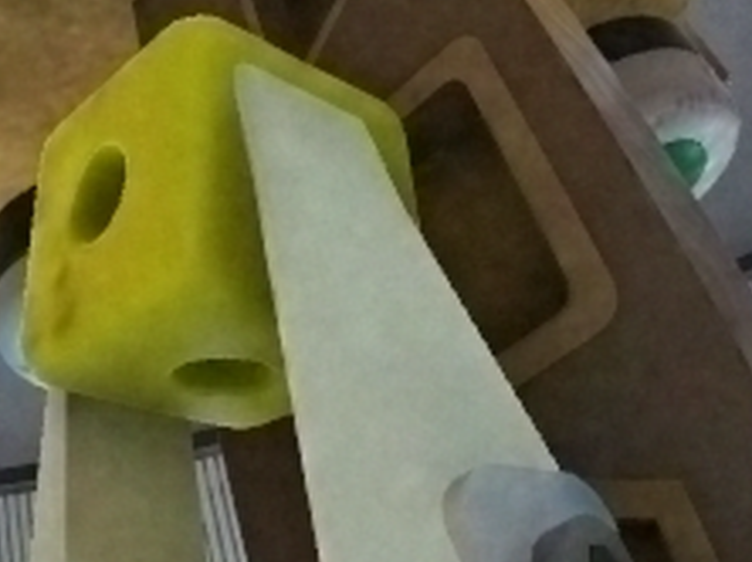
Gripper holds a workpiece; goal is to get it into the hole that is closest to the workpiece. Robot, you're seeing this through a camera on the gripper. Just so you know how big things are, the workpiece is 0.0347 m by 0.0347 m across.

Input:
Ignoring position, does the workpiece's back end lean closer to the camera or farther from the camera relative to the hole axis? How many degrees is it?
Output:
5 deg farther

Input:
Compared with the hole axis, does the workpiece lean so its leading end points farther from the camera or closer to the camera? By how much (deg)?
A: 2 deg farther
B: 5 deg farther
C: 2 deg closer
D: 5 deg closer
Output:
D

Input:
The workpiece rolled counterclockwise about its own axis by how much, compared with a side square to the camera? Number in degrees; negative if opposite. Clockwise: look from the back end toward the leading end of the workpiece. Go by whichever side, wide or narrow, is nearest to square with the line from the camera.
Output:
34

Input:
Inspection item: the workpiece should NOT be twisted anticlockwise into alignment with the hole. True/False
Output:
False

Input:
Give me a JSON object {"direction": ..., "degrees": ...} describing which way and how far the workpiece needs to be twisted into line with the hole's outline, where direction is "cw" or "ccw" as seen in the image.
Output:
{"direction": "ccw", "degrees": 12}

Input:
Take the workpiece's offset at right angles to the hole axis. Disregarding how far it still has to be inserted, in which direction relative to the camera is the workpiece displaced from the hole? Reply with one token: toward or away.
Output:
away

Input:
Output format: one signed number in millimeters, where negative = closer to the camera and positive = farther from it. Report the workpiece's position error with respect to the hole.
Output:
4.1

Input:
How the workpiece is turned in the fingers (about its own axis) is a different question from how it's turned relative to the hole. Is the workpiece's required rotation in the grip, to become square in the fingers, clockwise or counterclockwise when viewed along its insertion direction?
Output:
Counterclockwise

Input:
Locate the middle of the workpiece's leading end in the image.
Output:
(328, 277)

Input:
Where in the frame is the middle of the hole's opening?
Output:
(403, 260)

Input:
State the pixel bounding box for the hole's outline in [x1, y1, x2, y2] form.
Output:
[273, 70, 577, 453]

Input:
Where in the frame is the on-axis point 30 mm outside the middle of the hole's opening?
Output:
(235, 199)

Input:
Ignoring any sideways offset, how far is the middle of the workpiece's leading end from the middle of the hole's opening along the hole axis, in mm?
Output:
8.3 mm

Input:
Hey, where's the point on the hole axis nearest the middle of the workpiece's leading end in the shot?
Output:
(363, 246)

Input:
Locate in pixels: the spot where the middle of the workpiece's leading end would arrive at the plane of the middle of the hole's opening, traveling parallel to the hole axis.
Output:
(369, 289)
